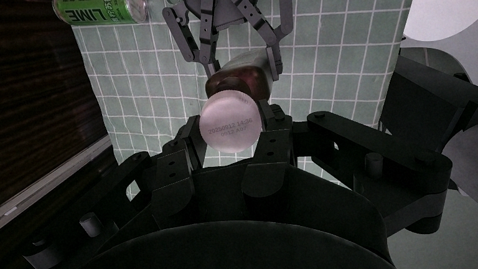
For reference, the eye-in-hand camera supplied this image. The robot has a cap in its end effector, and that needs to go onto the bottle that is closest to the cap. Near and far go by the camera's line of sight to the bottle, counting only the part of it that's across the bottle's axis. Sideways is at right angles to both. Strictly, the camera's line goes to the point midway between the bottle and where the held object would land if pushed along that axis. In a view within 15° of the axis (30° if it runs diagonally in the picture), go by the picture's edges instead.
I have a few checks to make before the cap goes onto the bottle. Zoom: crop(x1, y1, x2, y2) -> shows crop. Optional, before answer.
crop(180, 50, 290, 160)
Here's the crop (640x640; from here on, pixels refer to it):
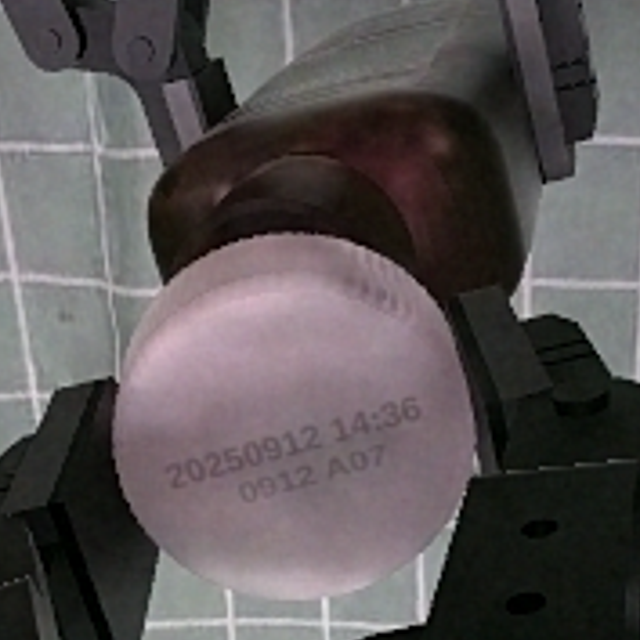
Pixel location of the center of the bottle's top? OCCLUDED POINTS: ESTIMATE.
[280, 315]
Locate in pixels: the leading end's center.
[293, 396]
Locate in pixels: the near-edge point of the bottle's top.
[339, 216]
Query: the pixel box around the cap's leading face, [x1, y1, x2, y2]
[121, 231, 462, 542]
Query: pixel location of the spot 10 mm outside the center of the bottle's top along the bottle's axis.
[263, 340]
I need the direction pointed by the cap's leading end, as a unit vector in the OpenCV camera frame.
[-0.05, -0.49, 0.87]
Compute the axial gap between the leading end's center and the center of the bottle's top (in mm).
31.7 mm
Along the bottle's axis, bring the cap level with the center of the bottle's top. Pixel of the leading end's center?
[343, 306]
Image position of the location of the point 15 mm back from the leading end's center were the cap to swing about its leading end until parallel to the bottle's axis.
[263, 450]
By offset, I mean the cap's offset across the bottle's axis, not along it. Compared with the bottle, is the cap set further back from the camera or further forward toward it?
Further forward
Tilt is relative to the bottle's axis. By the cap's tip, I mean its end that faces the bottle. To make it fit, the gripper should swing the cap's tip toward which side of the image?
Right
